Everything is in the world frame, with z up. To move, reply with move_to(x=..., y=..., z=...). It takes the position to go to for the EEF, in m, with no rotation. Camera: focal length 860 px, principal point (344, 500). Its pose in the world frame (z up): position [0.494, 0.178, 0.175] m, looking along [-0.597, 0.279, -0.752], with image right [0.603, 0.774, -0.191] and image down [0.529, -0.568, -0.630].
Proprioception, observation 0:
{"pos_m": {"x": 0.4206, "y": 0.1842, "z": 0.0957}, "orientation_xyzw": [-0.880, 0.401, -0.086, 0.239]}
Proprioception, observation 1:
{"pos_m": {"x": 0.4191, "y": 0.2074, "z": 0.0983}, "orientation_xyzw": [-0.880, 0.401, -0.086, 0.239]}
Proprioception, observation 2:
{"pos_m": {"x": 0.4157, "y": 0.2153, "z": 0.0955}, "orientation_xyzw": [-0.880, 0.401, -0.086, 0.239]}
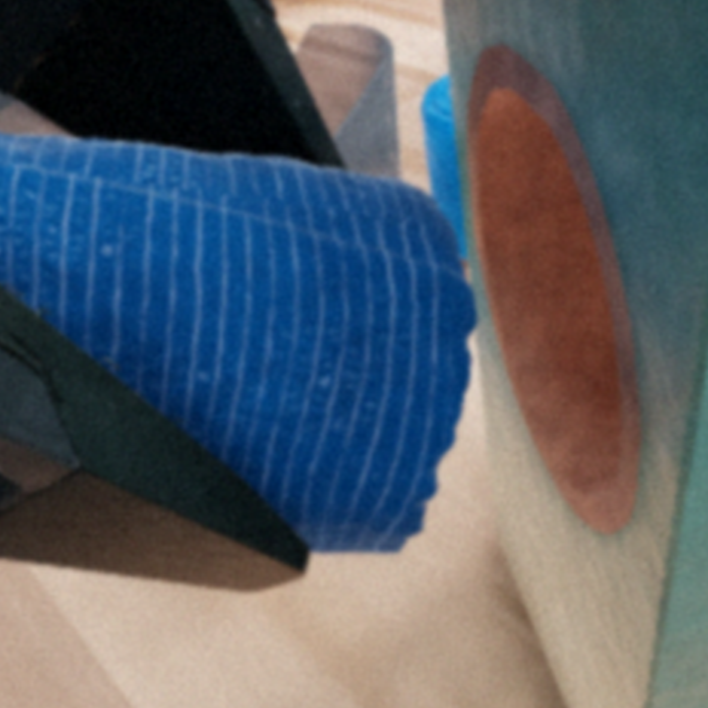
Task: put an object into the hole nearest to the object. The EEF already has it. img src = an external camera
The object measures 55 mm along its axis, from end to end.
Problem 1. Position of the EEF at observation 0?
{"x": 0.4206, "y": 0.1842, "z": 0.0957}
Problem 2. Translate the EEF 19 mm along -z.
move_to(x=0.4157, y=0.2153, z=0.0765)
